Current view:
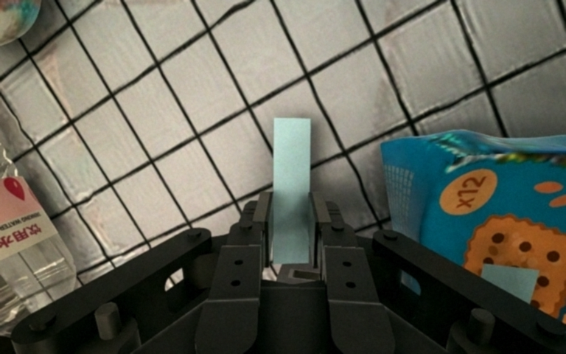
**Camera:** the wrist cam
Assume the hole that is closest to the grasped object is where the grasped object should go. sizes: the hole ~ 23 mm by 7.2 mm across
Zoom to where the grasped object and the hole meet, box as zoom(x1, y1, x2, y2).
zoom(190, 90, 400, 300)
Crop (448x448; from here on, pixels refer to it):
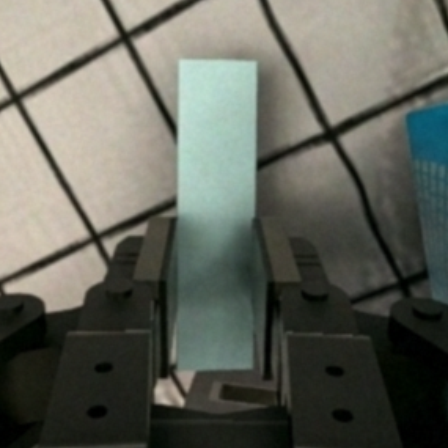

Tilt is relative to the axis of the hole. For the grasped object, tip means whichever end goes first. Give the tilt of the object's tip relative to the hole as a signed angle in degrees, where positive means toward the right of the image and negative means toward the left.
+1.7°

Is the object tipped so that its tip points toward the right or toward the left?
Its tip points toward the right.

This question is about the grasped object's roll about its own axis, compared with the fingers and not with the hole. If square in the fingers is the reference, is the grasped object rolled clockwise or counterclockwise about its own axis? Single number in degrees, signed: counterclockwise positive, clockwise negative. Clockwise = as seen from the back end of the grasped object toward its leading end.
6.6

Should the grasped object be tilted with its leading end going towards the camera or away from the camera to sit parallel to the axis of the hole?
away

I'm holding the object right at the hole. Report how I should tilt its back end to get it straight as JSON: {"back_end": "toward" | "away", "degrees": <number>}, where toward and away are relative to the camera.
{"back_end": "toward", "degrees": 11.6}

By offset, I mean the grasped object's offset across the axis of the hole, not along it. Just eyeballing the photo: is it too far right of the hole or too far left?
It's too far left.

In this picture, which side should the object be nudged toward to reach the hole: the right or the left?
It should be nudged toward the right.

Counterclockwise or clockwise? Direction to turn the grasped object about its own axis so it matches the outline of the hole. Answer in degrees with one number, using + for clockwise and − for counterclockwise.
16.4

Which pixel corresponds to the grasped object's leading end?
(214,367)

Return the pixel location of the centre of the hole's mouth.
(264,397)

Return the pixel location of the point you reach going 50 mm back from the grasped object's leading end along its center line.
(216,168)

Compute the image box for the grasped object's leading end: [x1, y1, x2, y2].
[175, 364, 253, 371]

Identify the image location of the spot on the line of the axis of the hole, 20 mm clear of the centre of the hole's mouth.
(268,326)

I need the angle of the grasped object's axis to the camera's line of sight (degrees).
69.9°

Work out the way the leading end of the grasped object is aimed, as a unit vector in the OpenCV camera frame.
[-0.01, 1.00, 0.08]

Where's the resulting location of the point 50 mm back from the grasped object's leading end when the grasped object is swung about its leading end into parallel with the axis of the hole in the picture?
(220,175)
